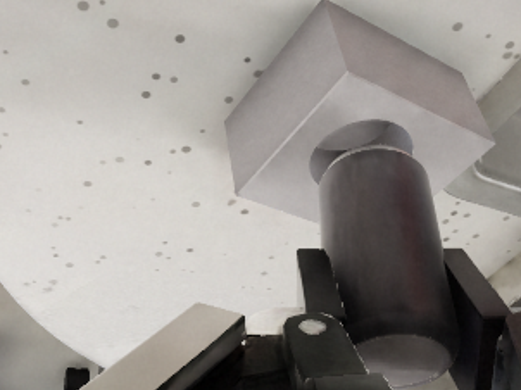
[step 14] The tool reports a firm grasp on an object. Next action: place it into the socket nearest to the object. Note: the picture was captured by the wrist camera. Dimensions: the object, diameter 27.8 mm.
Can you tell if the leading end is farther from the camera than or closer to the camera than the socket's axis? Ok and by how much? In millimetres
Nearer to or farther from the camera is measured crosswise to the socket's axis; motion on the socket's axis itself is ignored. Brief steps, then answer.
Leading end at (371, 178), socket at (361, 158)
Gap along the axis ≈ 20.8 mm
Pushed straight in, it lands at (353, 123)
Its miss has a component of 36.2 px closer to the camera
Scale that way ≈ 2.42 px/mm
Offset = 36.2 / 2.42 = 15.0 mm
Answer: closer, 15.0 mm
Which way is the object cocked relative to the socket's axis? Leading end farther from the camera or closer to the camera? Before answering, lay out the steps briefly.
If it were straight, the object would be seen about 50° from end-on
It's seen about 45° from end-on
Its back end leans 50 - 45 = 5° closer to the camera, so its leading end points farther from the camera
Answer: farther
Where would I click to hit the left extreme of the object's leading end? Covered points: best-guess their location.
(324, 189)
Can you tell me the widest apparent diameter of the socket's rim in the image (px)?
107 px
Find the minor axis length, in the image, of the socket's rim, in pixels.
69 px
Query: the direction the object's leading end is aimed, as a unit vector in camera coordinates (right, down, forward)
[0.03, -0.75, 0.66]
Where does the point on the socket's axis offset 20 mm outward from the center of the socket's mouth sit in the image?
(377, 211)
